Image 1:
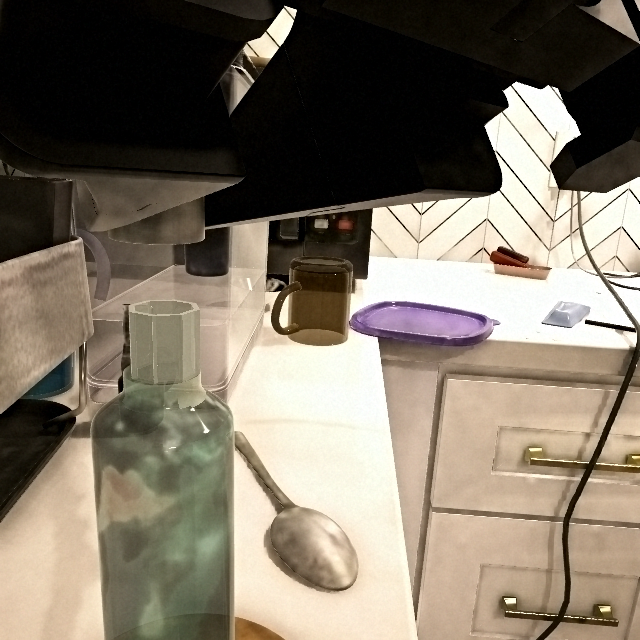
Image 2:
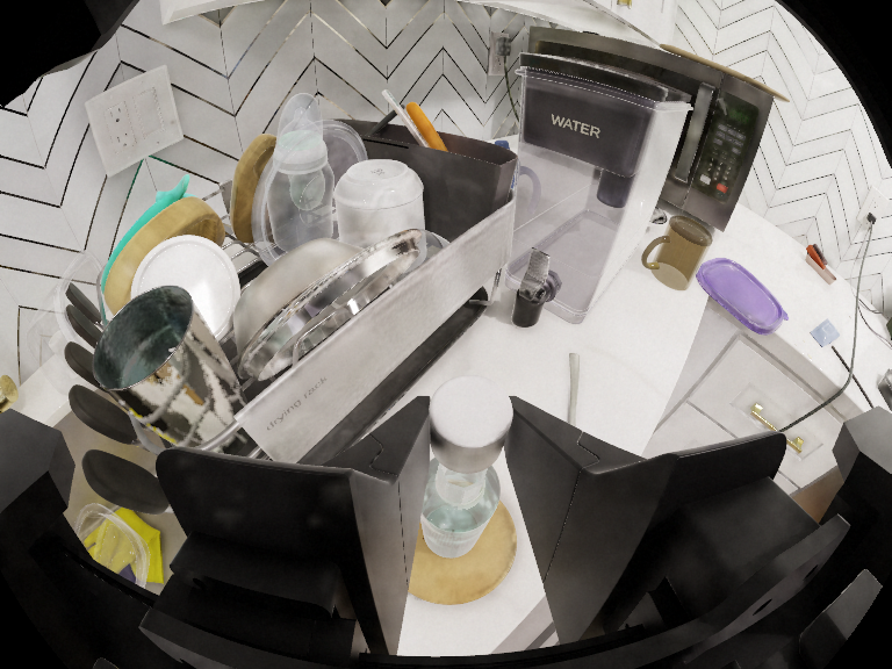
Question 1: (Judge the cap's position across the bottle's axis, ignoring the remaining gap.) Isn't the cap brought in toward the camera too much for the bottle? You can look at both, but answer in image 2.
No
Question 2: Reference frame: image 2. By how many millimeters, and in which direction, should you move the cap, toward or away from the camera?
3.0 mm toward the camera
